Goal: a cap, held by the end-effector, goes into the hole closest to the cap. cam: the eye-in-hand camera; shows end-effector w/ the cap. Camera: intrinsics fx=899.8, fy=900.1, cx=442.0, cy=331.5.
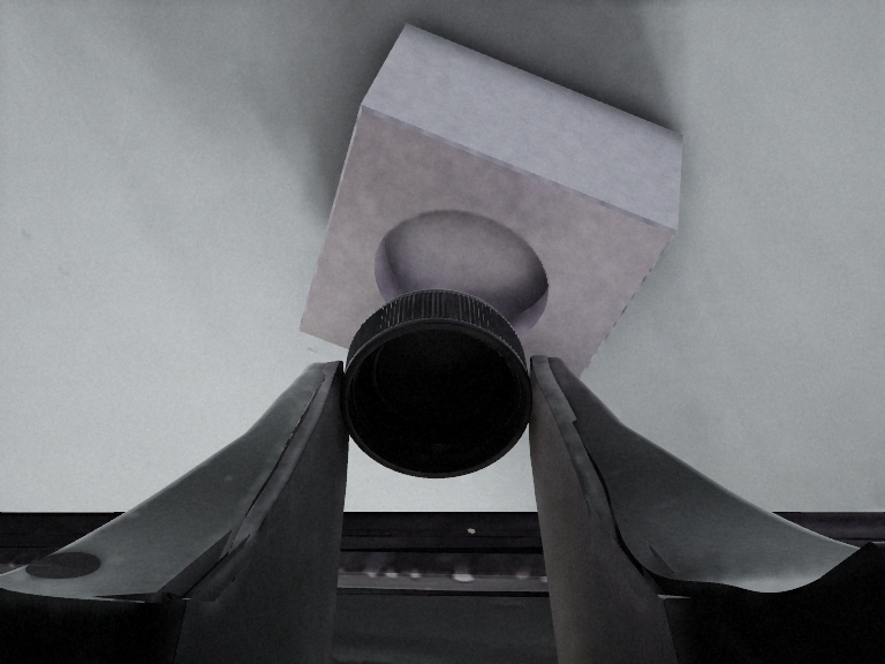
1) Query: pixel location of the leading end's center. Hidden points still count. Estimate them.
[436, 361]

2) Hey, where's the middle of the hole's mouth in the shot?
[459, 282]

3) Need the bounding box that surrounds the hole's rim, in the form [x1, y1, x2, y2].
[374, 209, 548, 347]

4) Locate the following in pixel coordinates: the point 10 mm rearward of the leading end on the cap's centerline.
[436, 395]

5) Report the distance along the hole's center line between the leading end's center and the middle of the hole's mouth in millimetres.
18.7 mm

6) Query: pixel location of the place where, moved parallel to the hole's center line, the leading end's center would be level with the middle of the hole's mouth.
[458, 289]

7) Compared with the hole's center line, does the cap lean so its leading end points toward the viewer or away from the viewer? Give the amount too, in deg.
15° away

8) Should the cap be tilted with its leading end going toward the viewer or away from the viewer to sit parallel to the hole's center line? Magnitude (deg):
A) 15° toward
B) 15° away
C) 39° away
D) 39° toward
A

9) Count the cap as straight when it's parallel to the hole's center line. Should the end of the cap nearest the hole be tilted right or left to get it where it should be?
right

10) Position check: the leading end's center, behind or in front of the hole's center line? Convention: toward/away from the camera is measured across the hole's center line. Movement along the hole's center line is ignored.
behind

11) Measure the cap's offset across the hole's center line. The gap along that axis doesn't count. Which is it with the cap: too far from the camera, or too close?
Too far from the camera, 1.6 mm.
